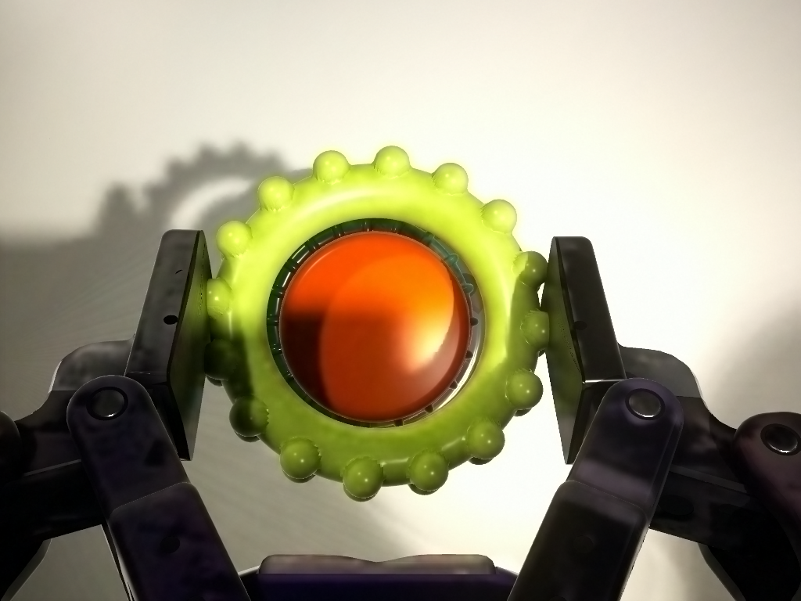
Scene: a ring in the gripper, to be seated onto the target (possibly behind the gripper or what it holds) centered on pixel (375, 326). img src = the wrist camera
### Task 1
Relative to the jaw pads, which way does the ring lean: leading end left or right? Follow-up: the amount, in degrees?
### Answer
0°
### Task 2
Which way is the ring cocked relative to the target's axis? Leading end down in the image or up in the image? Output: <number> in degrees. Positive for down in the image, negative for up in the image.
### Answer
15
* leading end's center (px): [375, 328]
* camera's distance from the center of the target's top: 20.1 cm
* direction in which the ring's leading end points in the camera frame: [-0.05, 0.26, 0.97]
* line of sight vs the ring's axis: 13°
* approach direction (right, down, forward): [-0.04, 0.00, 1.00]
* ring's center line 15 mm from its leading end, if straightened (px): [376, 330]
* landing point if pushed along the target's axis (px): [375, 327]
